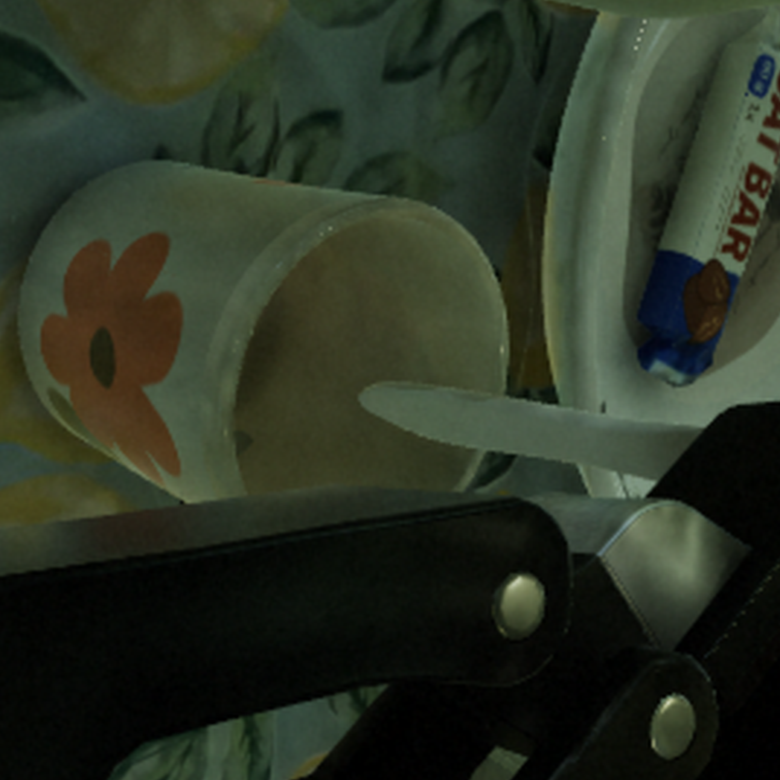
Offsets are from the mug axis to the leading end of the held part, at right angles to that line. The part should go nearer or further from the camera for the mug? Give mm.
Further, 12.6 mm.

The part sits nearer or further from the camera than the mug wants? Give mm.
Nearer, 12.6 mm.

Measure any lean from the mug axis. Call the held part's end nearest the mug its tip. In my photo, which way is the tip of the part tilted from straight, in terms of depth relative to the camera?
Away from the camera

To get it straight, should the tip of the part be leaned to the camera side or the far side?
Lean it 17° to the camera side.

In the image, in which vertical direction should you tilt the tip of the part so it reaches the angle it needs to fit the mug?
Up
